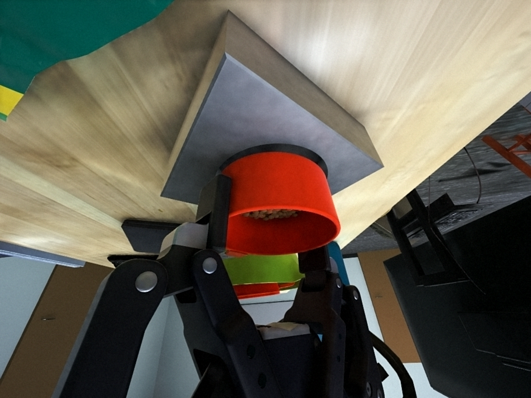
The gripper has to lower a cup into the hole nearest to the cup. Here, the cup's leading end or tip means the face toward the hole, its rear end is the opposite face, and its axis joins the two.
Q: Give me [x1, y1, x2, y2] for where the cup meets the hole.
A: [180, 50, 420, 290]
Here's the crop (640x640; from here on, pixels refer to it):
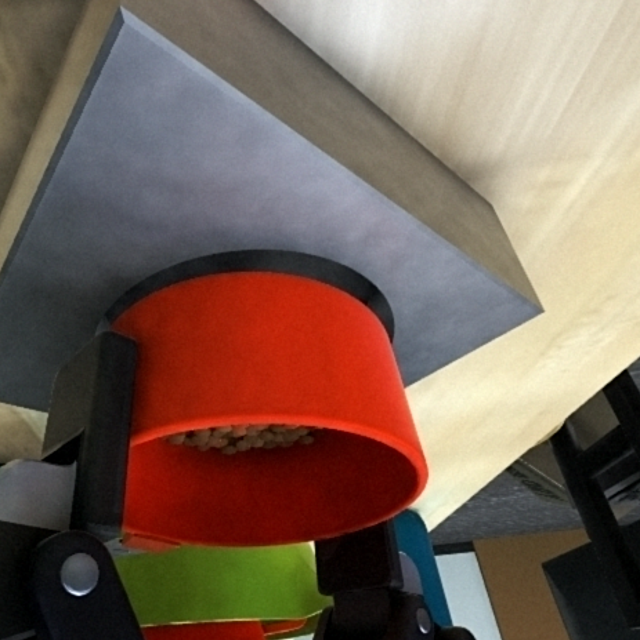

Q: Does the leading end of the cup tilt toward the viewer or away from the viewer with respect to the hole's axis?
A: away

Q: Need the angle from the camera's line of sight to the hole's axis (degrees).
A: 56

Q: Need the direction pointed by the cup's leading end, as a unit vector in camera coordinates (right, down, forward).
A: [-0.02, -0.85, 0.53]

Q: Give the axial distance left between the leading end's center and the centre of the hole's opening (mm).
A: 8

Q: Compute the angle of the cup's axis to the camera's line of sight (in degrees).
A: 56

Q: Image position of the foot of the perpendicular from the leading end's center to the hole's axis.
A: [246, 384]

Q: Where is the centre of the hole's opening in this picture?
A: [244, 360]

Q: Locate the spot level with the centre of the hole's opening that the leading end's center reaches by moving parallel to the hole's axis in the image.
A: [241, 350]

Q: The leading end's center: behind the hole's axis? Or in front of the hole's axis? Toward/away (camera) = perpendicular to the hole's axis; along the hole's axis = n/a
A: in front

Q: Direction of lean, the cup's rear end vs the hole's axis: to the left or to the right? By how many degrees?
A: 3 deg left

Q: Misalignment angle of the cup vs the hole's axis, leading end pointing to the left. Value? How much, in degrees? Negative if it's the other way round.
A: -3

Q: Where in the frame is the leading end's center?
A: [243, 374]
